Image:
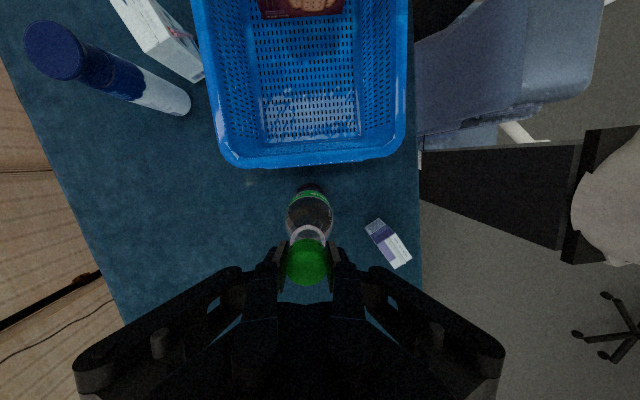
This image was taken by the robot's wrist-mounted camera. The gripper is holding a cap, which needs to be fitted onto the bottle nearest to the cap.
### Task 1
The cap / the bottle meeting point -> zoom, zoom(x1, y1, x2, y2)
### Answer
zoom(260, 190, 360, 290)
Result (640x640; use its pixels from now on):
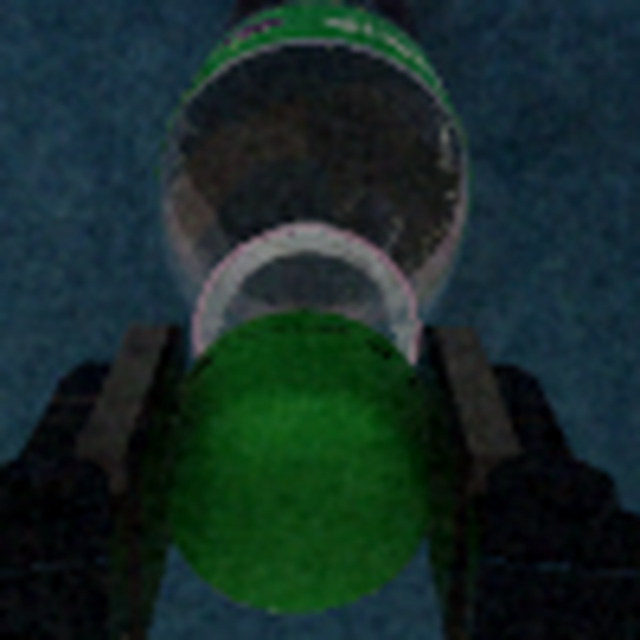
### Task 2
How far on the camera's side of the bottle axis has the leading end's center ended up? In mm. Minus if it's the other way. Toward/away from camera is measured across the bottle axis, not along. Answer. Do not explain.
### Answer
2.4
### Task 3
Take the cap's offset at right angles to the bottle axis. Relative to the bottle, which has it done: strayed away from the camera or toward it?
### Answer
toward
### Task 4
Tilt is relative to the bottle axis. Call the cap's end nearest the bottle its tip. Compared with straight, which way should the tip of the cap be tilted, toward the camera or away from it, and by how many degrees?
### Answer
Away from the camera, 5°
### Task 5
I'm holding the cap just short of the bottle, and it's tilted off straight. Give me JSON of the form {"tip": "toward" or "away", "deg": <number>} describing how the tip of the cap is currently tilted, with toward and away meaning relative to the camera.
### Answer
{"tip": "toward", "deg": 5}
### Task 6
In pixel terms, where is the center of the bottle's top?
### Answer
(303, 388)
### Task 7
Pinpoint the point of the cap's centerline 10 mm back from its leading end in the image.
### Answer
(300, 471)
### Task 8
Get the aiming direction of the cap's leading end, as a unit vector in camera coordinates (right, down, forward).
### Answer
[-0.05, -0.30, 0.95]
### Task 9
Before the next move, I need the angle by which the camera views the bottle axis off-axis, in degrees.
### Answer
28°
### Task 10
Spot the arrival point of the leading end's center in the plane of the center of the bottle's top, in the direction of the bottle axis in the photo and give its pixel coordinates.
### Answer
(304, 372)
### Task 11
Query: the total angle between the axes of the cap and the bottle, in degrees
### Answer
5°
